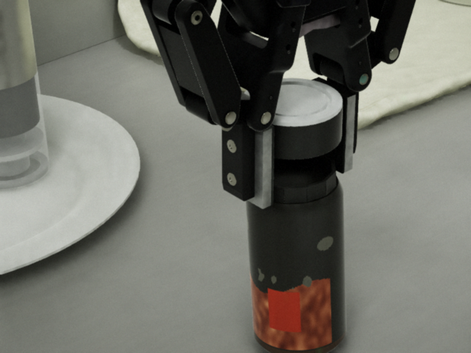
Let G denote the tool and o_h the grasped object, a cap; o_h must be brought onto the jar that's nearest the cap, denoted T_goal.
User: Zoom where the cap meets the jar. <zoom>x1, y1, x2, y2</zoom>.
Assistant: <zoom>170, 80, 350, 260</zoom>
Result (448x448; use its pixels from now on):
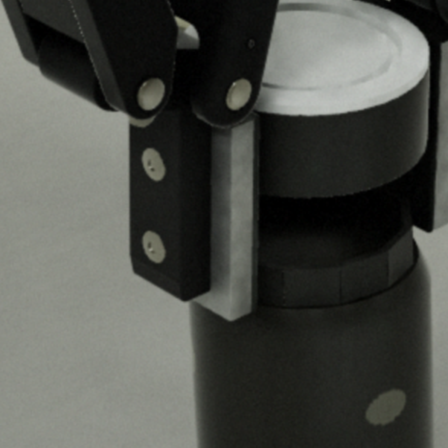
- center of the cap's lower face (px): (301,138)
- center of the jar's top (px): (306,219)
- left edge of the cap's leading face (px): (177,138)
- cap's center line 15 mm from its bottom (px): (303,56)
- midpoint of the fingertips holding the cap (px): (299,262)
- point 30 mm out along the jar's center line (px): (299,54)
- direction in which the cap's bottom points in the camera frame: [0.01, 0.87, 0.49]

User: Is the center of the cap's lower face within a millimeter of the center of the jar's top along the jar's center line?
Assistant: no
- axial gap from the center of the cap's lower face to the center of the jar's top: 12.8 mm
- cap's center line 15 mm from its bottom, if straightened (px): (298,55)
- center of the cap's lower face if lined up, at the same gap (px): (303,150)
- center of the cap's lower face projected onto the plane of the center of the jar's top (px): (304,207)

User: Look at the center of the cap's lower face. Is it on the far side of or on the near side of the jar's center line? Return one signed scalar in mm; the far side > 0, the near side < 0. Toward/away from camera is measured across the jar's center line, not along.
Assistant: 4.5

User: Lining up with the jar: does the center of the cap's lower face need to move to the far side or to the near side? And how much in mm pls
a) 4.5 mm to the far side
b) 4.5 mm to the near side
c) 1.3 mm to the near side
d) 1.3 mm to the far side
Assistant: b

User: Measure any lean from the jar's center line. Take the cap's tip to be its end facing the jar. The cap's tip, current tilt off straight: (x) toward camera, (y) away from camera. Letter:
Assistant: y

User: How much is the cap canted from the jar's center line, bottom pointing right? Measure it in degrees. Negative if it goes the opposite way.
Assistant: -3

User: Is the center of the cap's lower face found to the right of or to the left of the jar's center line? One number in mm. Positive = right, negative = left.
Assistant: -0.2
